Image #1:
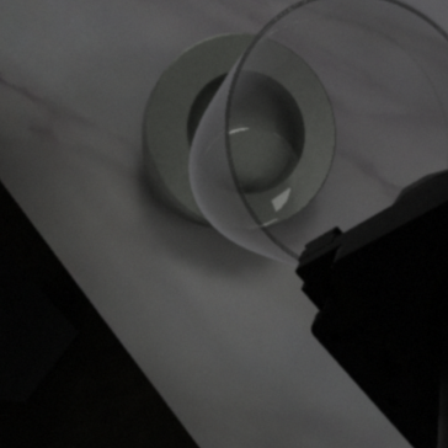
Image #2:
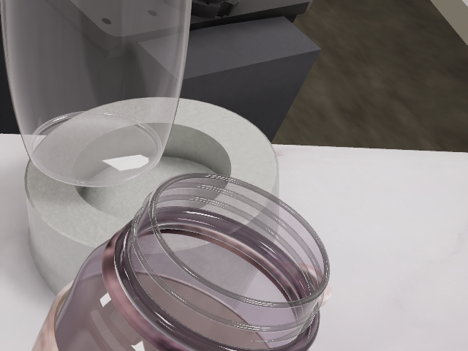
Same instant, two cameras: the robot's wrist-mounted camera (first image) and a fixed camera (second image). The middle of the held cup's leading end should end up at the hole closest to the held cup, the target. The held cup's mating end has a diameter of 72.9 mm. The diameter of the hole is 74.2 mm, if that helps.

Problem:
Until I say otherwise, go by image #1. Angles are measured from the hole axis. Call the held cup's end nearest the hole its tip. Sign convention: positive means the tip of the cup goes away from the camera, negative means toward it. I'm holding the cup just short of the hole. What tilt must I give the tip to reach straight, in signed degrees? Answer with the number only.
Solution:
-4
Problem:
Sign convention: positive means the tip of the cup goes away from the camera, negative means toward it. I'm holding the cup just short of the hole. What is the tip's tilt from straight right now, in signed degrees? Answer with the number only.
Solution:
4
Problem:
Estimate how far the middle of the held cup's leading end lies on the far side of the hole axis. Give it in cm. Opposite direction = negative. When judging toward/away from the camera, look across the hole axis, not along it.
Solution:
-0.73
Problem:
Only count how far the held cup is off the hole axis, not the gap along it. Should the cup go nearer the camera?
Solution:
No
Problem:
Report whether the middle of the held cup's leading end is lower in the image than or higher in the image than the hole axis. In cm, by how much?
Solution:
lower, 2.56 cm
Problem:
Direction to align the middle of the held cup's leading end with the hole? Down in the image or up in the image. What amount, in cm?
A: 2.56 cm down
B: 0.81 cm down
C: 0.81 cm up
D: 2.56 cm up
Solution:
D
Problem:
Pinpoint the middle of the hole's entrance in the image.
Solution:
(248, 132)
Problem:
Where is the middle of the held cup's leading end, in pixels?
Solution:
(249, 176)
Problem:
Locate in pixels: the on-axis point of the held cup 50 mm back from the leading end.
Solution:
(272, 168)
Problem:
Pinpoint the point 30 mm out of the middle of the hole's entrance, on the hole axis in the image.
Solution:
(265, 127)
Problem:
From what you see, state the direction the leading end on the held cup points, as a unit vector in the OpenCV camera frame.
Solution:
[-0.30, 0.03, 0.95]
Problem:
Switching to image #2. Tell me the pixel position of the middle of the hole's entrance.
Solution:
(151, 169)
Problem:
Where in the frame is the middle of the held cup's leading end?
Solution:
(95, 150)
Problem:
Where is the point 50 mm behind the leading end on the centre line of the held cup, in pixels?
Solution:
(95, 57)
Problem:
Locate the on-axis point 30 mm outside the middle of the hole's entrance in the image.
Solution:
(148, 117)
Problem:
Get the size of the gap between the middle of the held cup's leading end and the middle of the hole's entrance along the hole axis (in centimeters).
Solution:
0.79 cm
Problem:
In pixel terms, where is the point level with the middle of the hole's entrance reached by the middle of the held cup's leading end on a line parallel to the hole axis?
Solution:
(96, 164)
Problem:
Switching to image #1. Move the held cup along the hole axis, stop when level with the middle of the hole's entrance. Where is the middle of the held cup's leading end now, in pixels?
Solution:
(245, 176)
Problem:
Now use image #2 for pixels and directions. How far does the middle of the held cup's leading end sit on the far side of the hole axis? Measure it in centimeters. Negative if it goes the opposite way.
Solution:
0.76
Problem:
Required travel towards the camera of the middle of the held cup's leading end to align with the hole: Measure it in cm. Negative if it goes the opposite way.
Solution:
0.76
